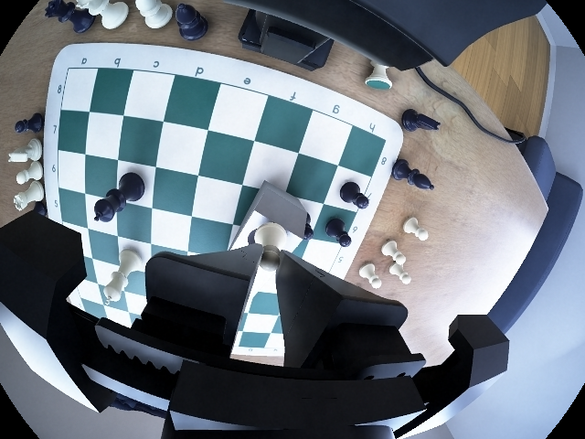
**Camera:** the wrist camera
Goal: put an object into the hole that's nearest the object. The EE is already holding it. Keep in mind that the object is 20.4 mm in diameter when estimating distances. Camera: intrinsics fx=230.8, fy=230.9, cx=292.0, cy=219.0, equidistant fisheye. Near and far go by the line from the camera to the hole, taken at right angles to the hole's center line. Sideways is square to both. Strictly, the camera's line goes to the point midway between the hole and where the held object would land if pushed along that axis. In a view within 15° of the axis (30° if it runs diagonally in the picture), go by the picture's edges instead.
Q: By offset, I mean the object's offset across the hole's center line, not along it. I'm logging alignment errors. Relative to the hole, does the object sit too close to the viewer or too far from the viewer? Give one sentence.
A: It sits too close to the viewer.
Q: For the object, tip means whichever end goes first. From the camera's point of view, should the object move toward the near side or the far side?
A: Toward the far side.
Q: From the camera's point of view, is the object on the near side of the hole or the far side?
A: The near side.
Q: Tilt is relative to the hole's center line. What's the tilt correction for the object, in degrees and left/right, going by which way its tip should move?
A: 9° right
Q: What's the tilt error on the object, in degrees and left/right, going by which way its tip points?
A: 9° left
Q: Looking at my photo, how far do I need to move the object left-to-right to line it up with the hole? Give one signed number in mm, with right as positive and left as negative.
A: -2.9 mm
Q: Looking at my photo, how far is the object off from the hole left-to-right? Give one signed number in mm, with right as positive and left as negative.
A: +2.9 mm
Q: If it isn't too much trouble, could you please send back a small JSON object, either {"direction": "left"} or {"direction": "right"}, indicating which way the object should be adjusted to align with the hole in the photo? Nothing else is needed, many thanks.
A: {"direction": "left"}
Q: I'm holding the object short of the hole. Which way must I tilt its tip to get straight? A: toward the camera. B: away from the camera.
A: A
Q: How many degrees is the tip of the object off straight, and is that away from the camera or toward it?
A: 6°, away from the camera
